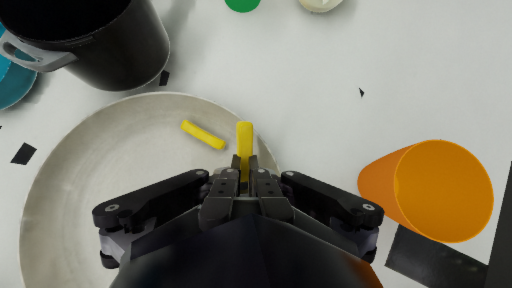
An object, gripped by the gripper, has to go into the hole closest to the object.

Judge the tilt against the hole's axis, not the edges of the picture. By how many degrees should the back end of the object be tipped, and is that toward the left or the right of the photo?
6°, toward the left.

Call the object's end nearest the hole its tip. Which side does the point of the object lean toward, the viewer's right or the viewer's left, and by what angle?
The viewer's left, 6°

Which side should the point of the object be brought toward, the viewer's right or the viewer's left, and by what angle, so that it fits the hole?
The viewer's right, 6°

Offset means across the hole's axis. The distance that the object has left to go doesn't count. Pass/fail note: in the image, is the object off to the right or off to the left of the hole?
Off to the right

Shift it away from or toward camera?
Toward
